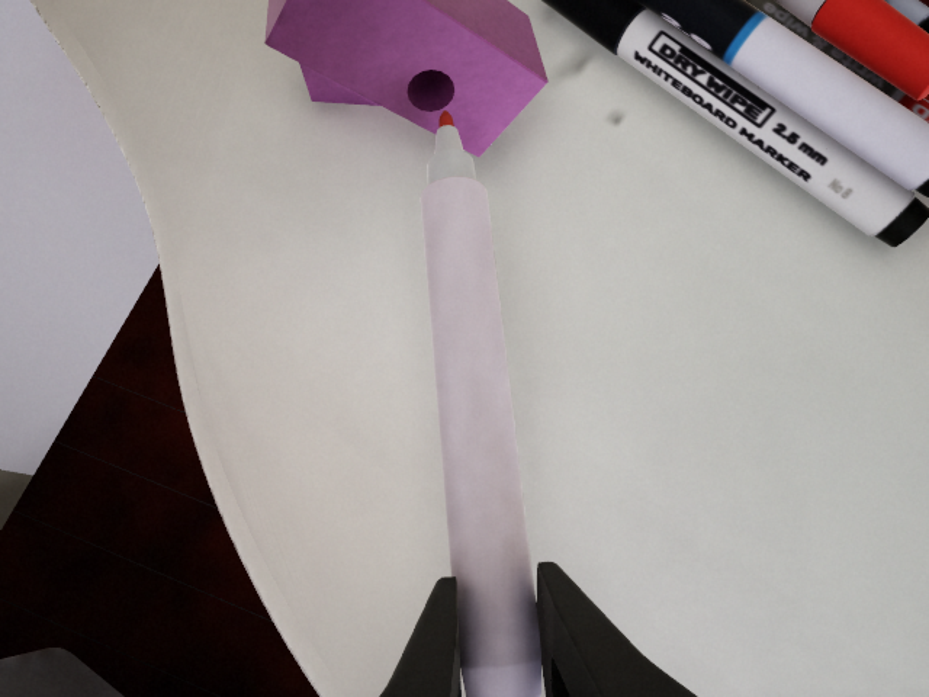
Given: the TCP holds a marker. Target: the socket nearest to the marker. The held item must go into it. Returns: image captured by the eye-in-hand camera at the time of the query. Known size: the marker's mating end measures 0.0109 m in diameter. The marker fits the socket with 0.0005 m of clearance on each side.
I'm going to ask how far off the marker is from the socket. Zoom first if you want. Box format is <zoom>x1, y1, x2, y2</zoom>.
<zoom>270, 0, 610, 340</zoom>
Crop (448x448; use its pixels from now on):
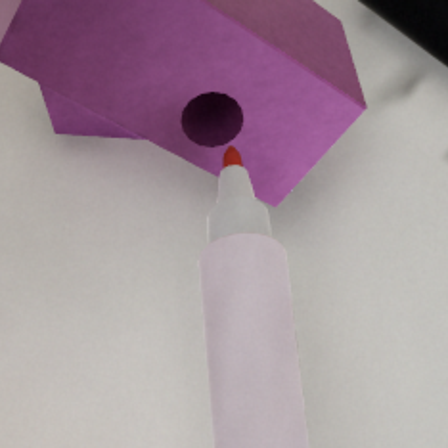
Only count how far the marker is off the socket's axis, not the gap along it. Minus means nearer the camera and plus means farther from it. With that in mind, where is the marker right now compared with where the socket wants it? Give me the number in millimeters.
-3.9 mm
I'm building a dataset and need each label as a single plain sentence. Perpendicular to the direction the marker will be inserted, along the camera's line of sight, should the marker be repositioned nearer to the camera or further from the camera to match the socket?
It should be repositioned further from the camera.
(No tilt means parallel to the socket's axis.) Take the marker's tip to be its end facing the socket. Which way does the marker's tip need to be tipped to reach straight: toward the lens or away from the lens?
Away from the lens, by 11°.
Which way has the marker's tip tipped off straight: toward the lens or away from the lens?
Toward the lens, by 11°.
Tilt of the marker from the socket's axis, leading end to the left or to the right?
Right
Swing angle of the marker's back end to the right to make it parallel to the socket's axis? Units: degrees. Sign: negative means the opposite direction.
2
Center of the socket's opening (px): [212, 120]
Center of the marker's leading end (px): [230, 147]
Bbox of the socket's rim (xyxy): [181, 92, 243, 146]
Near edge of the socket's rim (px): [207, 92]
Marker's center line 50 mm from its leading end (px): [256, 402]
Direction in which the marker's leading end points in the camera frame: [-0.09, -0.93, 0.34]
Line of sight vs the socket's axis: 36 degrees
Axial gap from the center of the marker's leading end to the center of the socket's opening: 13.7 mm
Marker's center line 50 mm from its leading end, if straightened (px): [264, 367]
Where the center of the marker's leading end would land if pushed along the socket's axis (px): [223, 100]
